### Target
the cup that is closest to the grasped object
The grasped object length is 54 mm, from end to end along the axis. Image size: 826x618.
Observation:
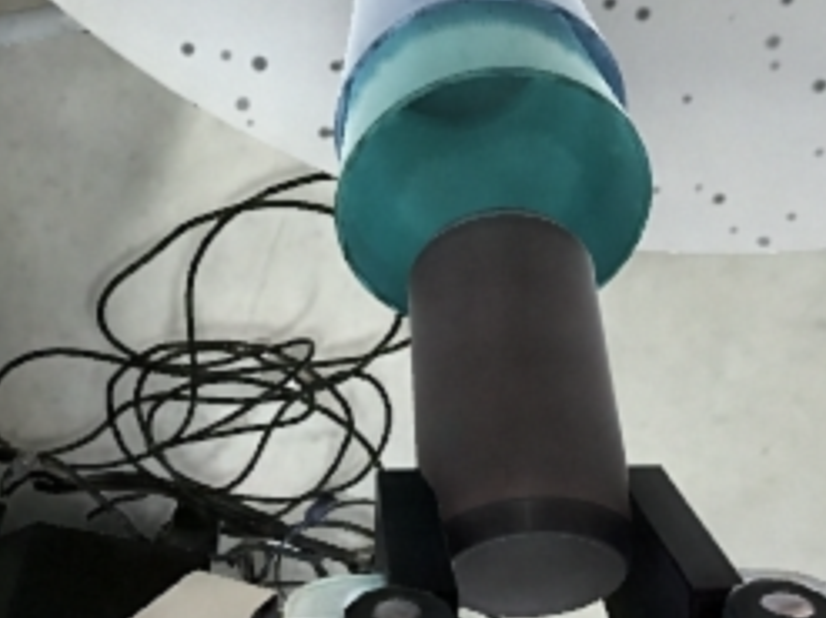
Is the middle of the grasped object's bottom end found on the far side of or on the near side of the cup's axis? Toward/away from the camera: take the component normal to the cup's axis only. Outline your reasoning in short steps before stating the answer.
Leading end at (497, 262), cup at (492, 211)
Gap along the axis ≈ 4.4 mm
Pushed straight in, it lands at (494, 245)
Its miss has a component of 34.5 px to the far side
Scale that way ≈ 5.41 px/mm
Offset = 34.5 / 5.41 = 6.4 mm
Final answer: far side
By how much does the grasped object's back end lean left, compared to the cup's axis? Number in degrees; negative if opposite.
3
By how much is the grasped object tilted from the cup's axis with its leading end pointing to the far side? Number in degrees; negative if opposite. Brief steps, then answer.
Leading end at (497, 262)
50 mm back along its center line: (529, 550)
If it were straight, that would be at (542, 497)
The difference has a component of 57.5 px to the far side
At about 5.42 px/mm, that's 57.5 / 5.42 = 10.6 mm
Its back end leans asin(10.6 / 50) = 12° that way, so its leading end points to the near side
Final answer: -12
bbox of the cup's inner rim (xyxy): [342, 73, 642, 327]
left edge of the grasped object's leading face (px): (417, 274)
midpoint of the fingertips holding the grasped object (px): (515, 521)
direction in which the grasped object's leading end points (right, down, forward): [0.00, -0.80, 0.60]
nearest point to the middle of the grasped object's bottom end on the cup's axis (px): (495, 227)
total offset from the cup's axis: 6.4 mm
